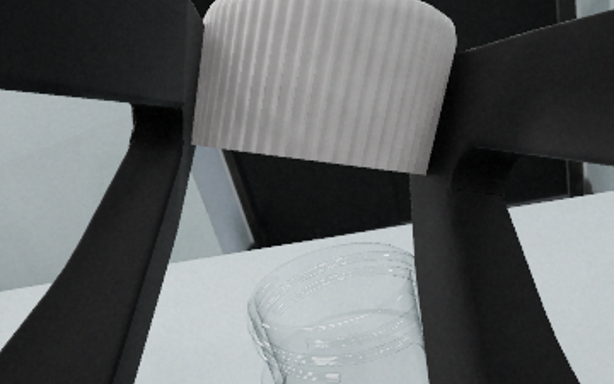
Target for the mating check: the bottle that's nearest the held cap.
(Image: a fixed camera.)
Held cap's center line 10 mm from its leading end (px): [316, 80]
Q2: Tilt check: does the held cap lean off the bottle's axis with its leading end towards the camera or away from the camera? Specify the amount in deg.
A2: 13 deg towards
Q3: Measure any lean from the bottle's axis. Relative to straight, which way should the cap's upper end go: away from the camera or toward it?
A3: Its upper end should go toward the camera.
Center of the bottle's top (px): [327, 281]
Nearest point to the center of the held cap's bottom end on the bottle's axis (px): [292, 158]
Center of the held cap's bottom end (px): [302, 159]
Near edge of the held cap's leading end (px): [318, 161]
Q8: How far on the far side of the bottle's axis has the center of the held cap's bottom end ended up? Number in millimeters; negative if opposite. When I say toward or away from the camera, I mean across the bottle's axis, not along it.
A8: -3
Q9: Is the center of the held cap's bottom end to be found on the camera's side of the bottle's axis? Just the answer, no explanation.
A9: Yes
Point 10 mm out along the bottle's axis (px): [311, 224]
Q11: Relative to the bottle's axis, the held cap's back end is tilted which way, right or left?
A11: Right
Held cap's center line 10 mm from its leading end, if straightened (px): [281, 84]
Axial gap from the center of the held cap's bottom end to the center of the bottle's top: 21 mm
